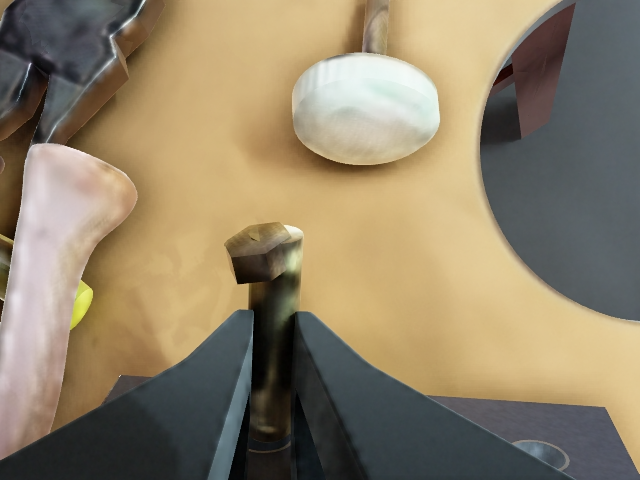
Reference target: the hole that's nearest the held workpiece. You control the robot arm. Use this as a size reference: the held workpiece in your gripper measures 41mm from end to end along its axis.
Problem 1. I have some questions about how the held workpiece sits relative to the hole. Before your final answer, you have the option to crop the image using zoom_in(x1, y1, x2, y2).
zoom_in(120, 230, 370, 480)
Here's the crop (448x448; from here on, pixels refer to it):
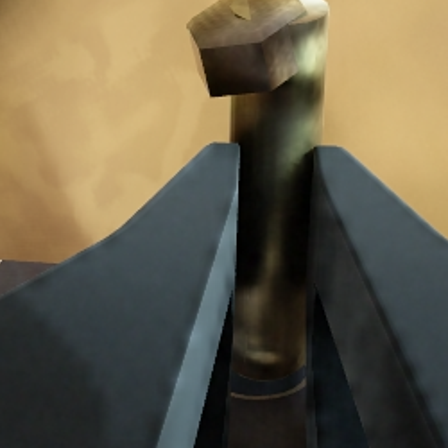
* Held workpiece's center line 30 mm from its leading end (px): [270, 104]
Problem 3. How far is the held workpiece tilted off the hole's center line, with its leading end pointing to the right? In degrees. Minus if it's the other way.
-1
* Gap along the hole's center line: 1.0 mm
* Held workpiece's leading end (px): [264, 362]
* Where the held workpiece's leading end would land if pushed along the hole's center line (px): [264, 370]
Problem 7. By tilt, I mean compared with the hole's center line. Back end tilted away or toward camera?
toward
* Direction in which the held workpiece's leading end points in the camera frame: [-0.05, 0.91, 0.42]
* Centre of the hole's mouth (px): [257, 370]
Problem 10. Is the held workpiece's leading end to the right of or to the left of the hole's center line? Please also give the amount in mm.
Right, 0.7 mm
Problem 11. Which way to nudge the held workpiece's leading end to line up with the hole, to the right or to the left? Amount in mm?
Left, 0.7 mm
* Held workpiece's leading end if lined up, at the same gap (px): [257, 362]
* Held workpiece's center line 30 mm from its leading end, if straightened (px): [267, 92]
